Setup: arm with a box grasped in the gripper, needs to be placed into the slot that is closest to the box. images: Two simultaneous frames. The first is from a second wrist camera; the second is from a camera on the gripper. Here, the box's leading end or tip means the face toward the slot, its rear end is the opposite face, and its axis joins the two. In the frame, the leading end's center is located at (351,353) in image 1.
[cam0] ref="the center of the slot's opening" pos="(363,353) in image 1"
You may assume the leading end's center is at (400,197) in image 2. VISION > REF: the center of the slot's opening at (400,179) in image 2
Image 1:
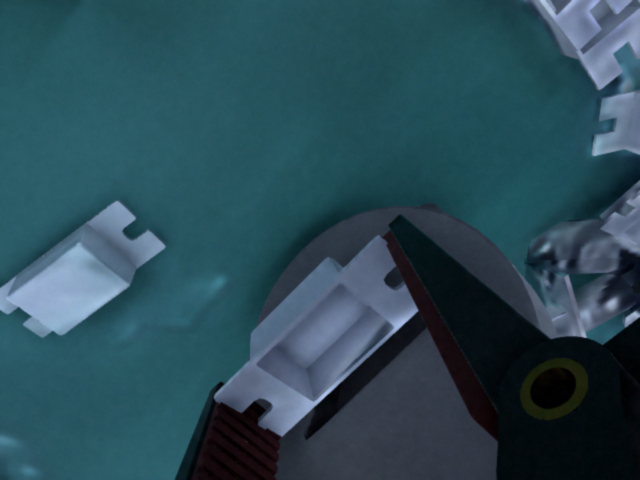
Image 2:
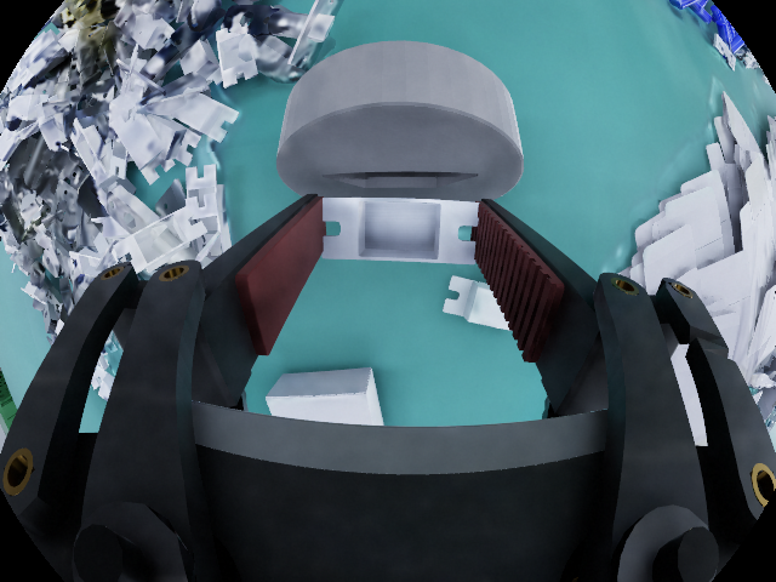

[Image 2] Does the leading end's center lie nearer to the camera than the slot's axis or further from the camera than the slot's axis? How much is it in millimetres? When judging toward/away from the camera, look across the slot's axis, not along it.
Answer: 1.8 mm nearer

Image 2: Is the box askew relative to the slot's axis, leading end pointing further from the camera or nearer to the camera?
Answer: Nearer

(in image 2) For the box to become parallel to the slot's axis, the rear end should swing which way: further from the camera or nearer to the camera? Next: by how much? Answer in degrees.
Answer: 25° nearer

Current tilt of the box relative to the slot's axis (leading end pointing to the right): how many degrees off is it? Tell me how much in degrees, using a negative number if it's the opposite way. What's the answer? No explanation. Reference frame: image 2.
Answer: 1

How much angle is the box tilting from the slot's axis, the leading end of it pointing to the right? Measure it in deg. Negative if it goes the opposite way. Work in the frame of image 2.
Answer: 1

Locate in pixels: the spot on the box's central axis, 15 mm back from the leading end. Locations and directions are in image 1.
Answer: (314,324)

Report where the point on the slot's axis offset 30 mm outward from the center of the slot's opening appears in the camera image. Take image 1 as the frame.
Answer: (303,331)

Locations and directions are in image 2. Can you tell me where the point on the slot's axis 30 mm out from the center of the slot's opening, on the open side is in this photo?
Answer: (399,250)

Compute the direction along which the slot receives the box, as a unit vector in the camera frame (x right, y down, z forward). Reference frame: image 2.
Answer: [0.01, -1.00, 0.06]

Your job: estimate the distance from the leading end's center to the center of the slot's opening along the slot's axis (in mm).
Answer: 8.5

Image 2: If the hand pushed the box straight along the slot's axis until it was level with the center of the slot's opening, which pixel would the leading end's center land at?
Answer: (400,178)

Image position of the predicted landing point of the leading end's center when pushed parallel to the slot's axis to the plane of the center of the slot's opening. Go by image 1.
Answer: (366,358)
